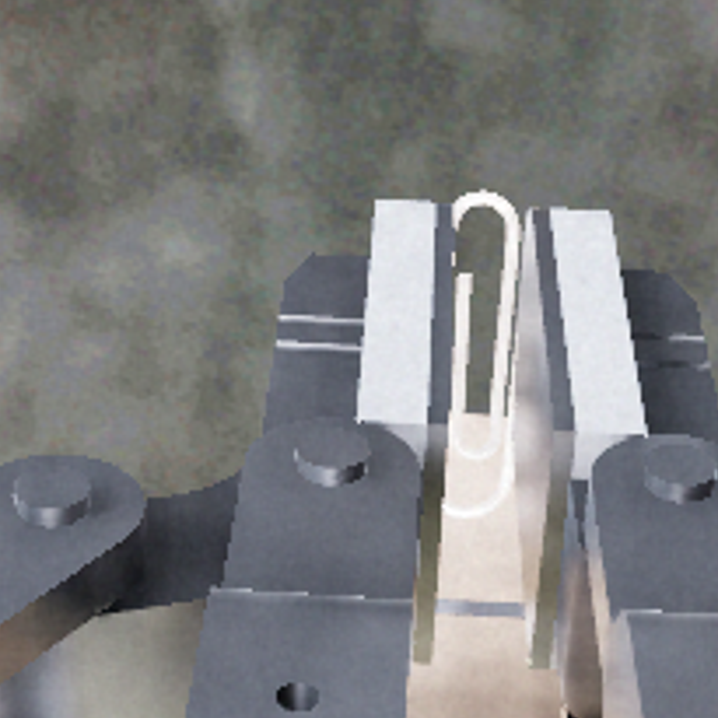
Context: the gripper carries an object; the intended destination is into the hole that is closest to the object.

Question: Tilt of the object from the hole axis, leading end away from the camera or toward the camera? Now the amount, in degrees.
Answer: Toward, 12°
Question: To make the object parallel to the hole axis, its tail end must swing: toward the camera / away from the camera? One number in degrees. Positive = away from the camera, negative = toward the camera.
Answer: -12
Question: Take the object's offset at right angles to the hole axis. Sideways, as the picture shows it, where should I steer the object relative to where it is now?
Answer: Further right
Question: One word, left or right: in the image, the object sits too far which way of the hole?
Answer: left
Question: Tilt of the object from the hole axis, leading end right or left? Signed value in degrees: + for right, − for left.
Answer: -1
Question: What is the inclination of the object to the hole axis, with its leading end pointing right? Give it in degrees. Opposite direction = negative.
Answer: -1
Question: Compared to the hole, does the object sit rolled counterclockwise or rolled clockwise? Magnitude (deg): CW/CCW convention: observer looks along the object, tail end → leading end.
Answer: Counterclockwise, 2°
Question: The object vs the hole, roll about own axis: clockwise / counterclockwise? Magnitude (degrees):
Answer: Counterclockwise, 2°
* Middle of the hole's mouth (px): (477, 608)
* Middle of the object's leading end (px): (463, 518)
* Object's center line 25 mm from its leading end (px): (488, 239)
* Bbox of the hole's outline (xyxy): [421, 598, 533, 618]
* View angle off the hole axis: 64°
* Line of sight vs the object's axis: 77°
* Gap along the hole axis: 8.9 mm
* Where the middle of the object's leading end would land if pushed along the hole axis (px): (456, 606)
